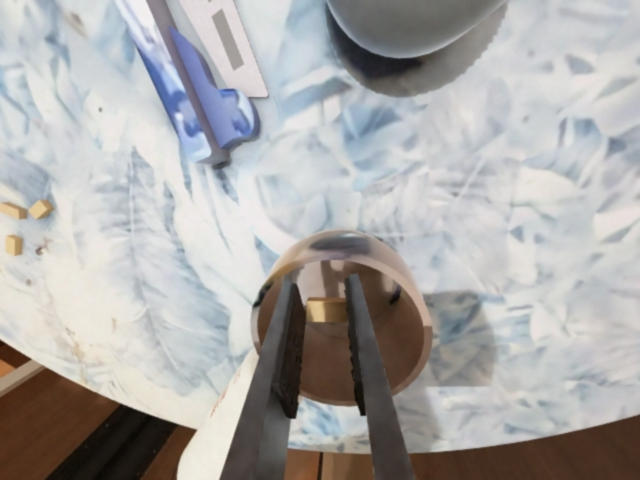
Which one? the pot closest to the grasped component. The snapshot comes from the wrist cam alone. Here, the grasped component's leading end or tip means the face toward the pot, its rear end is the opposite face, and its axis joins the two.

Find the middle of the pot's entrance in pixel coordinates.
[336, 337]
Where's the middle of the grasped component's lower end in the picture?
[327, 307]
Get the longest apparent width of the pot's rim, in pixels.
168 px
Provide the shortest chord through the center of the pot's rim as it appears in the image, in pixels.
139 px
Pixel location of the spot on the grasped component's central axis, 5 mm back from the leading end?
[326, 311]
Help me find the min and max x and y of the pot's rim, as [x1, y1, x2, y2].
[257, 260, 424, 401]
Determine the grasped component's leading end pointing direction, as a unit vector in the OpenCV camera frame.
[0.10, -0.08, 0.99]
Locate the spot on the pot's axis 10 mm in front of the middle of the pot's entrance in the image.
[335, 351]
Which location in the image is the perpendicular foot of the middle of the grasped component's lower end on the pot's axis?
[336, 343]
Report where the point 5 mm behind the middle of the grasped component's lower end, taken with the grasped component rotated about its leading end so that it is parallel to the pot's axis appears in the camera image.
[326, 313]
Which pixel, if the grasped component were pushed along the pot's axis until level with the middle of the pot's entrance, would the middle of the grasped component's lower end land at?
[328, 302]
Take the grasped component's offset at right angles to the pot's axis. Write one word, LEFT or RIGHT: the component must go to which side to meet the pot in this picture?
RIGHT
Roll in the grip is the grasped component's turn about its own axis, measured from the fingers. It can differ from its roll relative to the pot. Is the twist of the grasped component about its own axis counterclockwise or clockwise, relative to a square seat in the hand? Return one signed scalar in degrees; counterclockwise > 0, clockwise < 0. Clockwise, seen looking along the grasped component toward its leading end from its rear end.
-6.7
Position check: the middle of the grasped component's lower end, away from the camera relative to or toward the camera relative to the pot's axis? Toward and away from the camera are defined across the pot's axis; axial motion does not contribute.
Toward
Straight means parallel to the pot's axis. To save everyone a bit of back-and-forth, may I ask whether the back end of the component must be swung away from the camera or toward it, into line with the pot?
Away
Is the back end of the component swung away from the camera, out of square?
No
